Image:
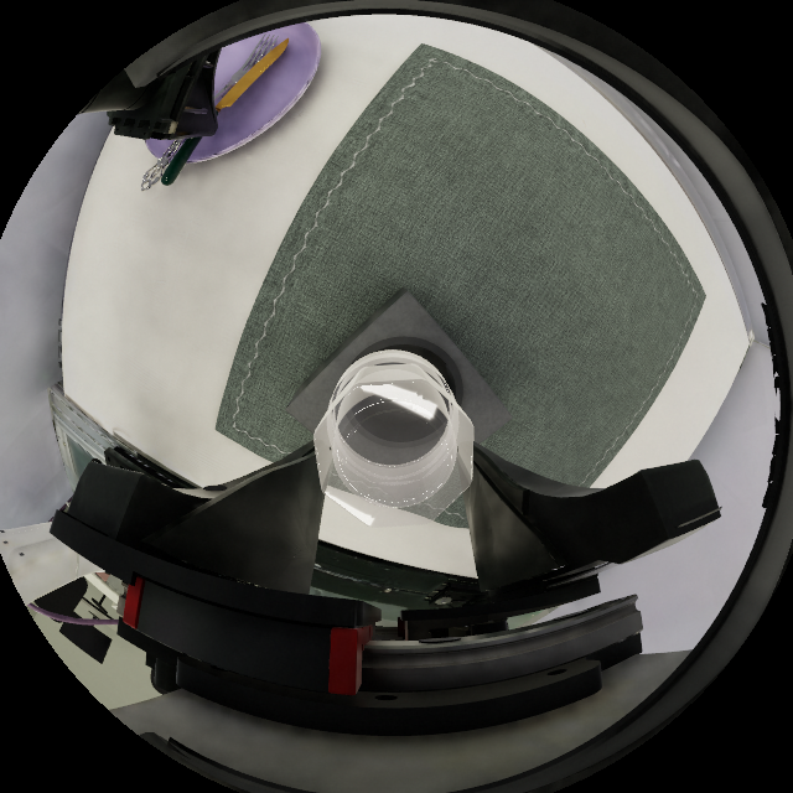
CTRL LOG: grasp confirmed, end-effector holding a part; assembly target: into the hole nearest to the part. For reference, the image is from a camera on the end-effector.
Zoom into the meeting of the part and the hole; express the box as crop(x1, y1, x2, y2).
crop(200, 260, 520, 580)
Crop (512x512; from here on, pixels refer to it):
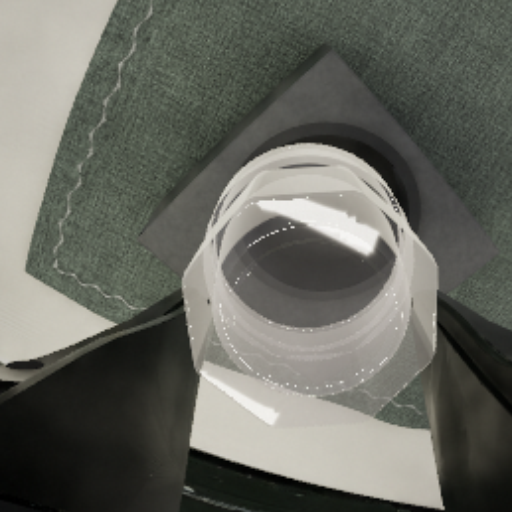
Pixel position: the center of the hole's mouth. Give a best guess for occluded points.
(324, 219)
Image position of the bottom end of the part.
(307, 241)
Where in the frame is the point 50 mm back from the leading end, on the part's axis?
(309, 275)
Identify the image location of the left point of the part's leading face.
(212, 251)
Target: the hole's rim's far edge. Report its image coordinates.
(331, 291)
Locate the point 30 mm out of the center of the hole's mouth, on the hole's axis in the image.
(329, 248)
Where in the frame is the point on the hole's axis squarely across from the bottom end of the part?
(329, 248)
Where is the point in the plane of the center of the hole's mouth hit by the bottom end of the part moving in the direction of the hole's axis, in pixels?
(305, 213)
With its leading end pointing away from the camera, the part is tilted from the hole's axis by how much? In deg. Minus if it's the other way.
15
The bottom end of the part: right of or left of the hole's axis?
Left
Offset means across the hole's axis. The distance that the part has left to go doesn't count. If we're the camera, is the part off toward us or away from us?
toward us
